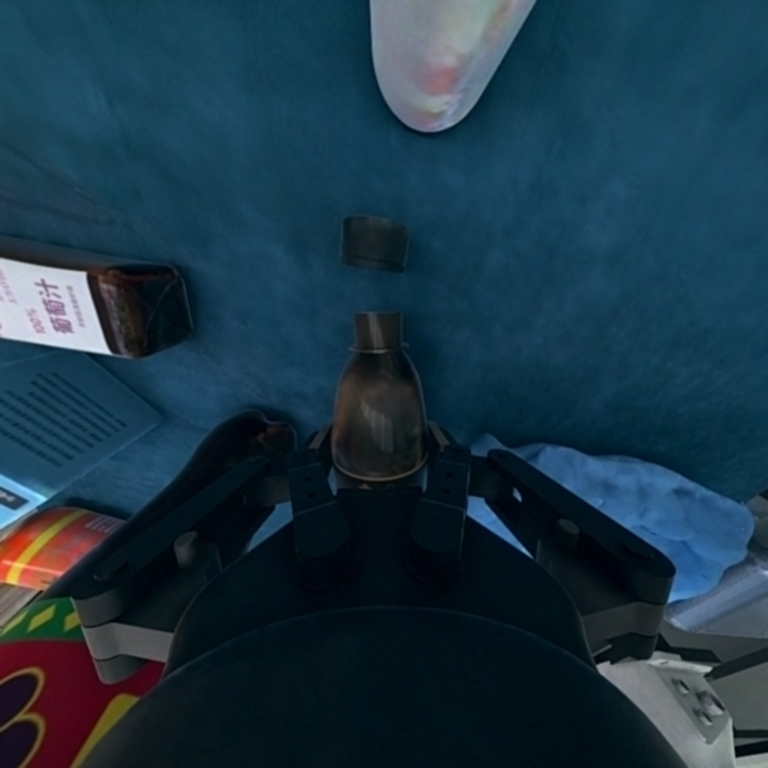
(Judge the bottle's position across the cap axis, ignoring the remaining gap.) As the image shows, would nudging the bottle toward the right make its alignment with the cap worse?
Yes
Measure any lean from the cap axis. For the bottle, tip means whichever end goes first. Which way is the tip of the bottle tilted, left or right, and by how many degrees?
Left, 8 degrees
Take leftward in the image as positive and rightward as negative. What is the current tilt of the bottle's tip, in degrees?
8°
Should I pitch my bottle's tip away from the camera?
No.
